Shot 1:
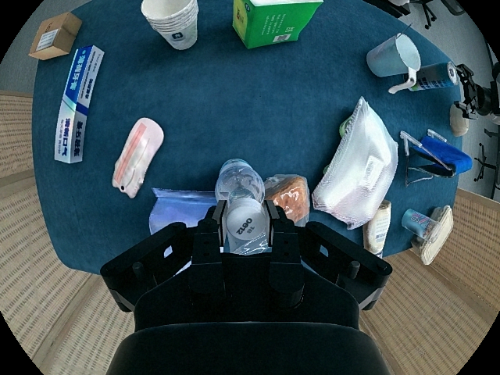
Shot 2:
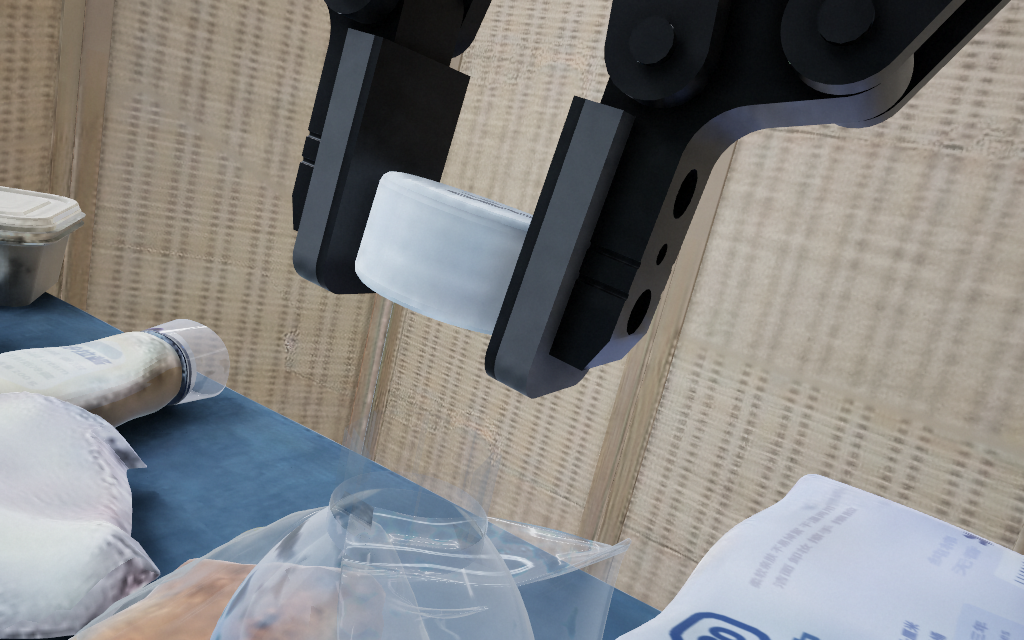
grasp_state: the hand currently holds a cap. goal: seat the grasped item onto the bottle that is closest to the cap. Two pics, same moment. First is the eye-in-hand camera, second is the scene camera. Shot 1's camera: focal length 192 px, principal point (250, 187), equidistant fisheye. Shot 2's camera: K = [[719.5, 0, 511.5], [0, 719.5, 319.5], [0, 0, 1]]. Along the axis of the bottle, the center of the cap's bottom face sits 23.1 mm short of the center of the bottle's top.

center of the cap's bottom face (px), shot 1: (245, 214)
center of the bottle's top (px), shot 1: (243, 205)
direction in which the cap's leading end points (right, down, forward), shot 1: [-0.03, -0.33, 0.94]
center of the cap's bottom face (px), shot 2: (450, 302)
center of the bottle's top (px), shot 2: (424, 440)
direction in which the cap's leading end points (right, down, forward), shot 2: [-0.33, 0.92, 0.20]
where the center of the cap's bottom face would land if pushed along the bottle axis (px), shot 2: (422, 440)
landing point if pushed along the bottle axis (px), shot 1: (243, 204)

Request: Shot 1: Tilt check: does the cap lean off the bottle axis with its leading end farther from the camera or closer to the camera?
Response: closer

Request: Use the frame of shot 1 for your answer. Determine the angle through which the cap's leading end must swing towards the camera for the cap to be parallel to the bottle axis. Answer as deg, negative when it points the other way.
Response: -4

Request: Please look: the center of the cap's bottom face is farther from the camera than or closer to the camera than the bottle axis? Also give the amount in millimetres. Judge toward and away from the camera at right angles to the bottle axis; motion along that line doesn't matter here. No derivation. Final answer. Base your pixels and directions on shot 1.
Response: 0 mm

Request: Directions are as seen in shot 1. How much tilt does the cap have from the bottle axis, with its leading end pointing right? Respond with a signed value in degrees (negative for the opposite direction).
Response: +6

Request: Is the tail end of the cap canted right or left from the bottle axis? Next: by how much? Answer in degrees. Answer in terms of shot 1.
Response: left, 6 deg

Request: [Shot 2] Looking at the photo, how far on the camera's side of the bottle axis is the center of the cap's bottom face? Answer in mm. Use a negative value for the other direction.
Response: 0
